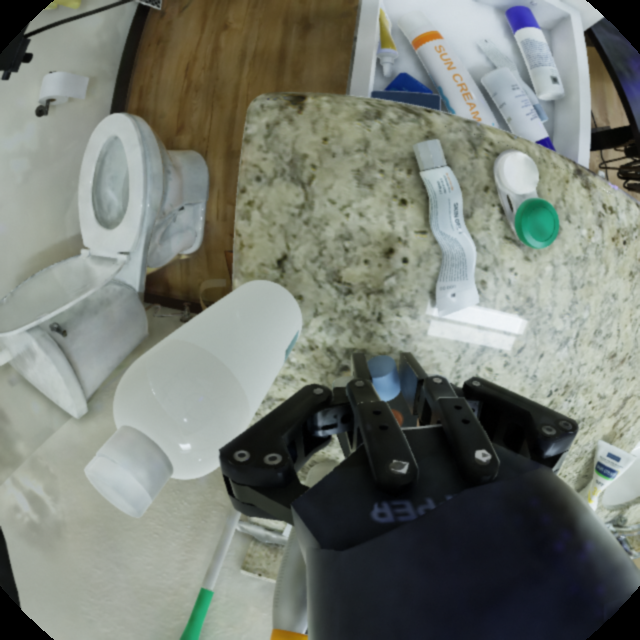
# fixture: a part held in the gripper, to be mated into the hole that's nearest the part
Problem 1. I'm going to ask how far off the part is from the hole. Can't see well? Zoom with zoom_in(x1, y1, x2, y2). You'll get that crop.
zoom_in(320, 340, 450, 470)
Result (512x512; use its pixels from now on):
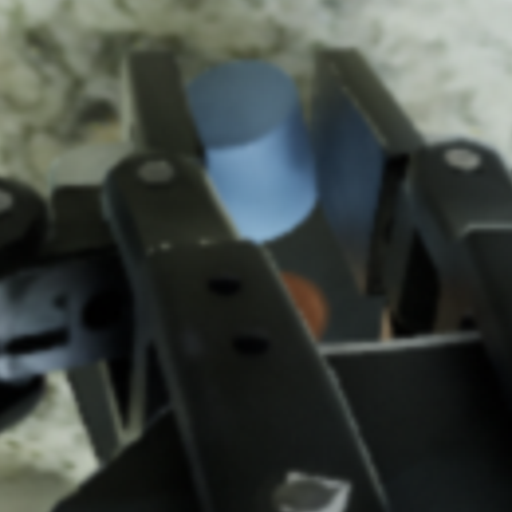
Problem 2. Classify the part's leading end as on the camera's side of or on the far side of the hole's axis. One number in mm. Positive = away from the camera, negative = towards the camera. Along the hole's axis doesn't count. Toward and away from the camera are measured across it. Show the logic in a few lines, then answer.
Leading end at [255, 194], hole at [253, 322]
Gap along the axis ≈ 17.1 mm
Pushed straight in, it lands at [272, 275]
Its miss has a component of 40.9 px away from the camera
Scale that way ≈ 3.97 px/mm
Offset = 40.9 / 3.97 = 10.3 mm
Answer: 10.3
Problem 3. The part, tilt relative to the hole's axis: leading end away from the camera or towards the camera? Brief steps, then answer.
If it were straight, the part would be seen about 54° from end-on
It's seen about 45° from end-on
Its tail end leans 54 - 45 = 9° towards the camera, so its leading end points away from the camera
Answer: Away
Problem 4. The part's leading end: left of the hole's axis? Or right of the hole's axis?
Right
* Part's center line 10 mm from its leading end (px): [243, 149]
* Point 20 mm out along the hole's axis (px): [231, 225]
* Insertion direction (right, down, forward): [0.28, 0.90, 0.32]
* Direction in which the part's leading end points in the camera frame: [0.32, 0.83, 0.46]
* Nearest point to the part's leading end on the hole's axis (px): [235, 240]
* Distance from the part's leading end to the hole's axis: 11.3 mm
